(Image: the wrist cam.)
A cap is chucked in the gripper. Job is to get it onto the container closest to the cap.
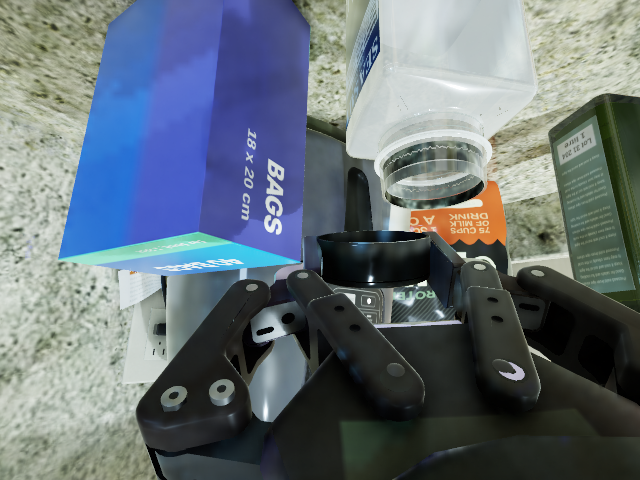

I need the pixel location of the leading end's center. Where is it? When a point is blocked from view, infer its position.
(371, 235)
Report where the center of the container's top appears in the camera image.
(432, 192)
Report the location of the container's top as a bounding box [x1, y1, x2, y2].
[382, 169, 487, 209]
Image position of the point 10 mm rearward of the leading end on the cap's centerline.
(371, 256)
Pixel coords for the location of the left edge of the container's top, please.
(381, 196)
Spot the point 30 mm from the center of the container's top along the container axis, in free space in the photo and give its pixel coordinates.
(436, 252)
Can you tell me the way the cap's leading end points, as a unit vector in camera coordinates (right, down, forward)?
[-0.03, -0.99, -0.12]
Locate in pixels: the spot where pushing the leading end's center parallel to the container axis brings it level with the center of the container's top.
(370, 194)
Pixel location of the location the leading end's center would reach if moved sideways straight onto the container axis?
(435, 234)
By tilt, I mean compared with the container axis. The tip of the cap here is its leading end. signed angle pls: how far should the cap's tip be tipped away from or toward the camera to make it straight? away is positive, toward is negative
+22°
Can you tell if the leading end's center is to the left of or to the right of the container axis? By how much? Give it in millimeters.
29.9 mm left
